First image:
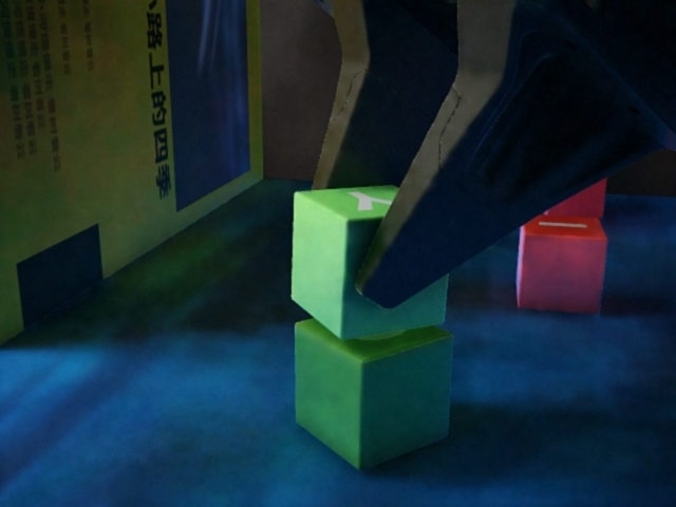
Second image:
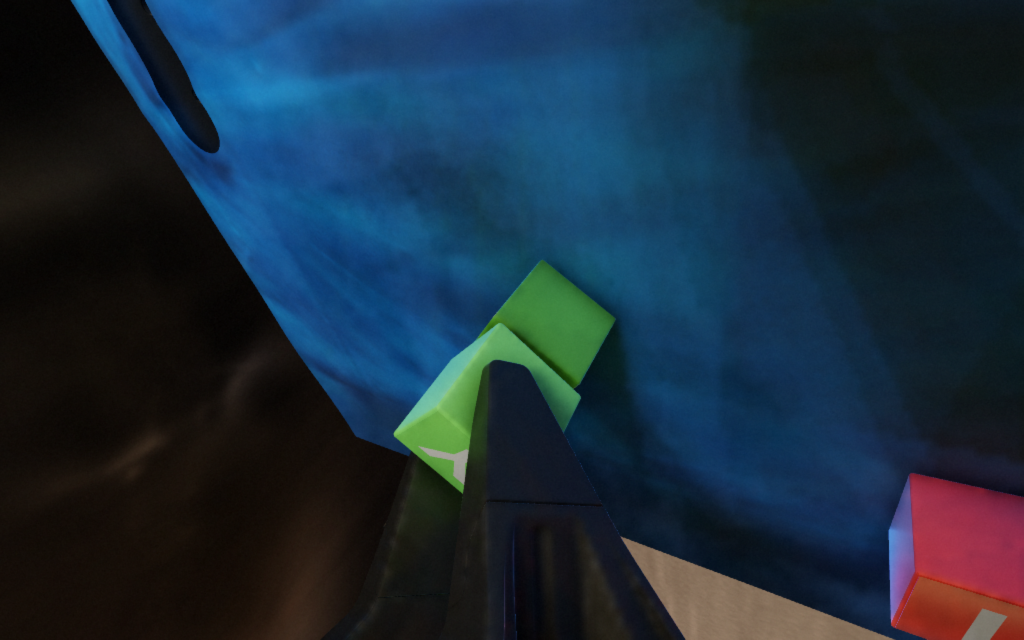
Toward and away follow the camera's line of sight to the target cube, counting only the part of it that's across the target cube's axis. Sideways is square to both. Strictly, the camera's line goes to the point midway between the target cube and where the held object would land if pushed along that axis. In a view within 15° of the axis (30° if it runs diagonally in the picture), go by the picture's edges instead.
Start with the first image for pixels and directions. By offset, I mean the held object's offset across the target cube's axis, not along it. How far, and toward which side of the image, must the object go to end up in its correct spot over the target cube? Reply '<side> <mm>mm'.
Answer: right 2.1mm
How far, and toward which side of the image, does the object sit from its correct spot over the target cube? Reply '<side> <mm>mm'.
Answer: left 2.1mm
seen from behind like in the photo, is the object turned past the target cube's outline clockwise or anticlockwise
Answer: clockwise
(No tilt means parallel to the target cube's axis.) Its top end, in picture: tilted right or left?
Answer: right
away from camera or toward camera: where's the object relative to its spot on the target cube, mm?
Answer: away from camera, 2.4 mm
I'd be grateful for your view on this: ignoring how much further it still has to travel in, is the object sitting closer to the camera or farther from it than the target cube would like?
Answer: farther
